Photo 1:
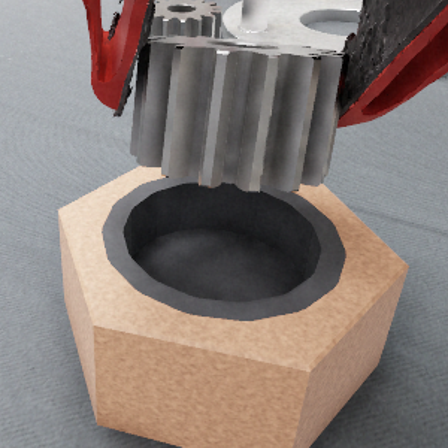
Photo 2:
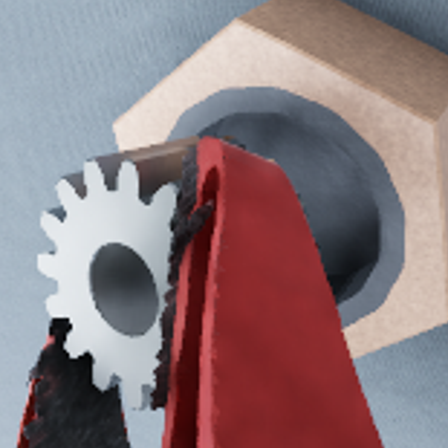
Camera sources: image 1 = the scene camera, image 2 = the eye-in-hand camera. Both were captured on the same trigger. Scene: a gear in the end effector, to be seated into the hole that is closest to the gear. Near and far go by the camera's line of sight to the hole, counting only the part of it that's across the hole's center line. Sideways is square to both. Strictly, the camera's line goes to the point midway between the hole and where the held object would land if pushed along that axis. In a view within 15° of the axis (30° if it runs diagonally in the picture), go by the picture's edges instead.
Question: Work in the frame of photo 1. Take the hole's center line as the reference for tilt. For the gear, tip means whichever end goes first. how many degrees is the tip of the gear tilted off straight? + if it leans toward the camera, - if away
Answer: +16°
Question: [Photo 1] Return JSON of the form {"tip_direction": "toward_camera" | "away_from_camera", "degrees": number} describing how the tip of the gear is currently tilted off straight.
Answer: {"tip_direction": "toward_camera", "degrees": 16}
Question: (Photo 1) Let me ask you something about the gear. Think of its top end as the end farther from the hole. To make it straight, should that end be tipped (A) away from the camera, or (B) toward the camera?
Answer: B
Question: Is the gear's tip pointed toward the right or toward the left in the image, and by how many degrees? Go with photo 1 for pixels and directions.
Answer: Toward the left, 2°
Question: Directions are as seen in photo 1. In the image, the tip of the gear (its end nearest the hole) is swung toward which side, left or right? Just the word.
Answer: left
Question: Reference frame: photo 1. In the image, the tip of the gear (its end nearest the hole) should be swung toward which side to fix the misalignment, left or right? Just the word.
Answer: right
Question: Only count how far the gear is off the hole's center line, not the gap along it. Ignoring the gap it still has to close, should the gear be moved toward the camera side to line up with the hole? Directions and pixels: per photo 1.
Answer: Yes
